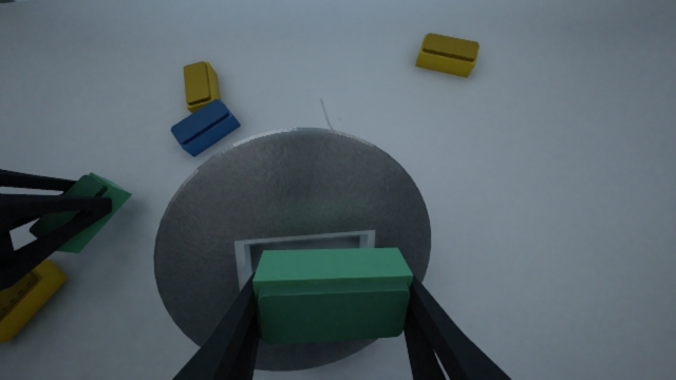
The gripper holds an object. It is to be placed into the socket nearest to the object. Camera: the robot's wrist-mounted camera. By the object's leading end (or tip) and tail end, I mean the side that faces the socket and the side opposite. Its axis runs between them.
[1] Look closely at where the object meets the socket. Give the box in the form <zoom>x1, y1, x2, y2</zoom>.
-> <zoom>150, 110, 420, 380</zoom>
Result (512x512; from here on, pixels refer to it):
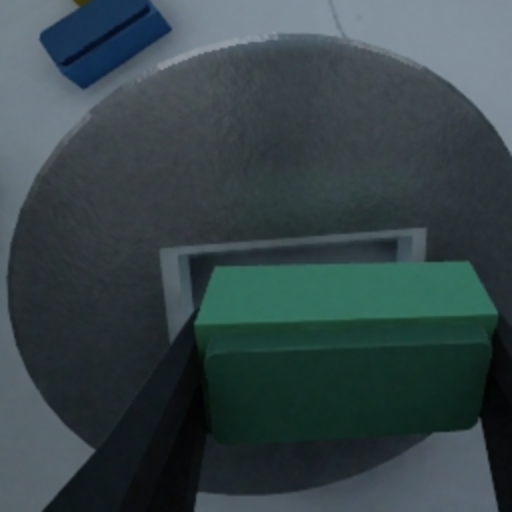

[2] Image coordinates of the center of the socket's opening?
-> (302, 298)

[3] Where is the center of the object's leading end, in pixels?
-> (343, 314)

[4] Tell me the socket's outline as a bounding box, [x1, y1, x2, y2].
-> [177, 235, 412, 363]

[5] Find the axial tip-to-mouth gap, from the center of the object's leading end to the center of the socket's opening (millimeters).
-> 18.0

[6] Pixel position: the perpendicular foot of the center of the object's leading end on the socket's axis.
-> (308, 338)

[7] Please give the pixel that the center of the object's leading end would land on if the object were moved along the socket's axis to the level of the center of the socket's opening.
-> (333, 277)

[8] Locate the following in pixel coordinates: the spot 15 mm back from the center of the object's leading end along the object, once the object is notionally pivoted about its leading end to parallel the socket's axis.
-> (355, 354)

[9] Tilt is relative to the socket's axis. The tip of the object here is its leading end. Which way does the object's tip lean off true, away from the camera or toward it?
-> Toward

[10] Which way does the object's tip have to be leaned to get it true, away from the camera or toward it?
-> Away

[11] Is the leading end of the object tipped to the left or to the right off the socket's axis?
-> Right

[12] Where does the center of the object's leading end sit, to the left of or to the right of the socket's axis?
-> Right

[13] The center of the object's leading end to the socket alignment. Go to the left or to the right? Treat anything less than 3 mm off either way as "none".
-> Left

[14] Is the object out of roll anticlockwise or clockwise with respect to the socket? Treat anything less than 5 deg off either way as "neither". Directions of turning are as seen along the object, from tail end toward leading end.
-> neither

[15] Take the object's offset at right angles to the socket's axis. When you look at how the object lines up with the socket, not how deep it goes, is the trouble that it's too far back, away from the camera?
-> No

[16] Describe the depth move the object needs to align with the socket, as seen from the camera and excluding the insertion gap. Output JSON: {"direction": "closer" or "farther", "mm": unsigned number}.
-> {"direction": "farther", "mm": 4.4}

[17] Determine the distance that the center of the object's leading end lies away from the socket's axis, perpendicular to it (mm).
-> 11.2
